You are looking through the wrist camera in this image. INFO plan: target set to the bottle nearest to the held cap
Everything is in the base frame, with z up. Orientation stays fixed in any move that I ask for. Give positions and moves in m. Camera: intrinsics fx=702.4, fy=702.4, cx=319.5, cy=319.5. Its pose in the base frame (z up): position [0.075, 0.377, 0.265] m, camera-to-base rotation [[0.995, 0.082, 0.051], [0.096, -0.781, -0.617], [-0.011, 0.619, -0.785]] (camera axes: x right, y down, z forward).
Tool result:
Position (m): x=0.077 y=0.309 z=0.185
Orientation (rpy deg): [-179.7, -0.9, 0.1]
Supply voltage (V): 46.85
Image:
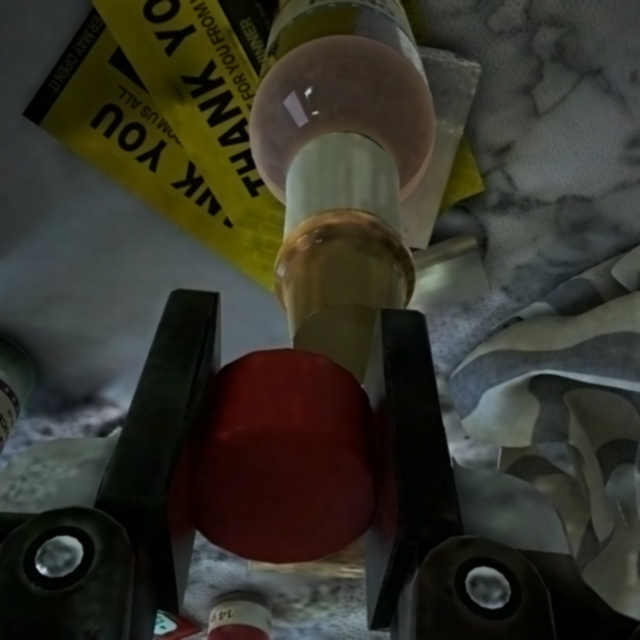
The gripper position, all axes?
x=0.077 y=0.309 z=0.185
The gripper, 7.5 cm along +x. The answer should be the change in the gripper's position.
x=0.075 y=0.000 z=0.000
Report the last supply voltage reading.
46.85 V
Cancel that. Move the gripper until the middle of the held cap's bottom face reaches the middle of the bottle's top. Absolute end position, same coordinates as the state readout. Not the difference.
x=0.086 y=0.304 z=0.163
